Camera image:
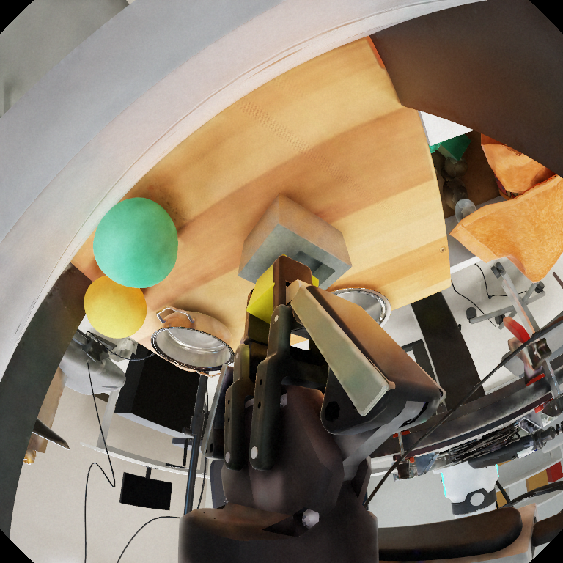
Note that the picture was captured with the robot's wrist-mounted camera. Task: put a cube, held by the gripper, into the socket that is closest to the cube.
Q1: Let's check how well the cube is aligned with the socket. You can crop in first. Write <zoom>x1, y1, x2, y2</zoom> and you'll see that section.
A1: <zoom>190, 170, 380, 360</zoom>
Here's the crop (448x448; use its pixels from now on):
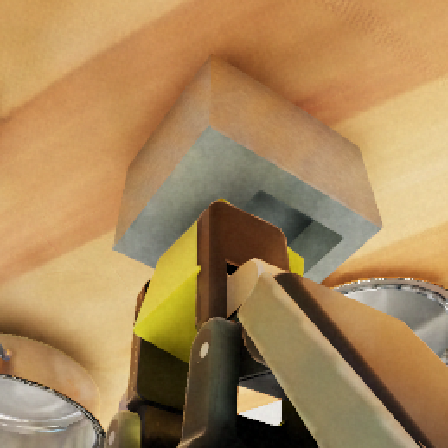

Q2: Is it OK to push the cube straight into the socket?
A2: No. Tilt the cube's back end 9° to the right and 6° further from the camera, pivoting on its leading end. Turn it 3° anticlockwise, as seen from its back end. Shift the cube 0.0114 m to the right and 0.0046 m further from the camera. Then guide it straight in.
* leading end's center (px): [230, 258]
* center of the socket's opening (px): [270, 247]
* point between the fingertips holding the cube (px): [212, 264]
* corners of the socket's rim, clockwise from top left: [259, 189], [345, 237], [279, 296], [196, 257]
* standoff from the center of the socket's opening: 0.0082 m
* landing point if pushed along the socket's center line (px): [230, 238]
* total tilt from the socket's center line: 10°
